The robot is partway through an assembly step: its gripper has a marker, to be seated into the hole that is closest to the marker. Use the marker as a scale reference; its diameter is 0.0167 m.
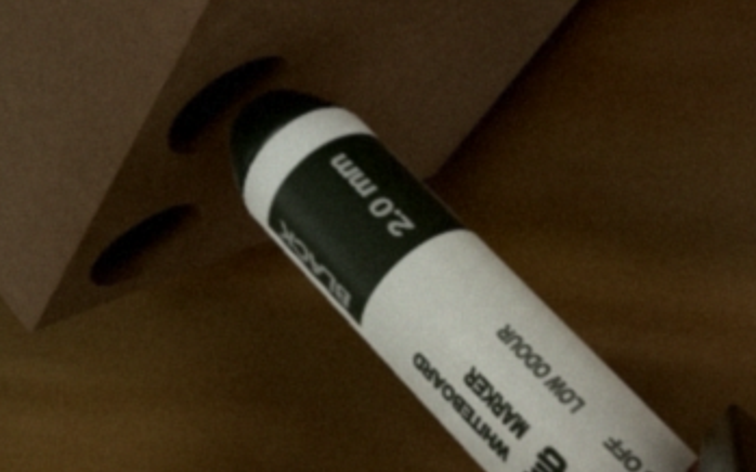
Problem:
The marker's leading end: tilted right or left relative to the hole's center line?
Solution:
left
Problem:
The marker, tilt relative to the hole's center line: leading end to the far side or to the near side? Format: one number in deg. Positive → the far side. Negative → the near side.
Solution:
15.6
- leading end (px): (264, 123)
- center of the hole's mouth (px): (231, 106)
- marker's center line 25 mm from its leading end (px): (395, 260)
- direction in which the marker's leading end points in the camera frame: [-0.67, -0.67, 0.32]
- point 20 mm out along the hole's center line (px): (333, 239)
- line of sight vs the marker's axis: 53.6°
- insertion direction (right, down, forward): [-0.61, -0.79, 0.07]
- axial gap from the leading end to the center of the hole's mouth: 4 mm
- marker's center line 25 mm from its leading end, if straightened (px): (391, 290)
